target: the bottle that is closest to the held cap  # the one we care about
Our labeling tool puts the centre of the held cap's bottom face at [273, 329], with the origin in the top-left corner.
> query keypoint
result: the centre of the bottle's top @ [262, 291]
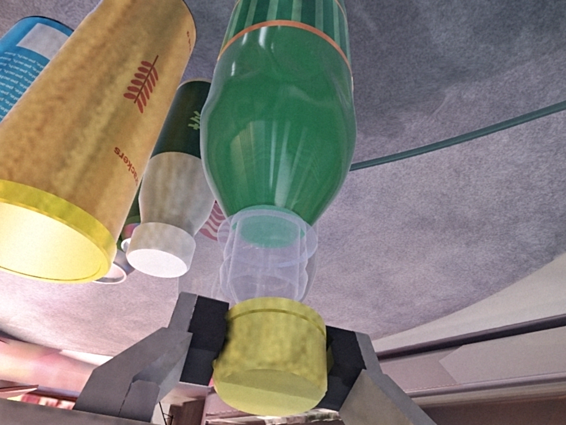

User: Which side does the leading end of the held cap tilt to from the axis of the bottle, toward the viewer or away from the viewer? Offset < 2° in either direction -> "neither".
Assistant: Away
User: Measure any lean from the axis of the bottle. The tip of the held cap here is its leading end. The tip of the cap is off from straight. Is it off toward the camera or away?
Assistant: away
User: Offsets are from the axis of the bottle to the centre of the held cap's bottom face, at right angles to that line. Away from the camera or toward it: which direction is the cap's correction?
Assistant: Toward the camera.
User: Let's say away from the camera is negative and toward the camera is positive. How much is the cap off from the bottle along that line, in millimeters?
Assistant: -6.3 mm
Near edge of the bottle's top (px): [263, 271]
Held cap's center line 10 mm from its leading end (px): [271, 360]
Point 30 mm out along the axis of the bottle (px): [250, 401]
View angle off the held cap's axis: 57.6°
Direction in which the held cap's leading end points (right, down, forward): [0.05, -0.64, 0.77]
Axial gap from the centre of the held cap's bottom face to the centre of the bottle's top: 9.0 mm
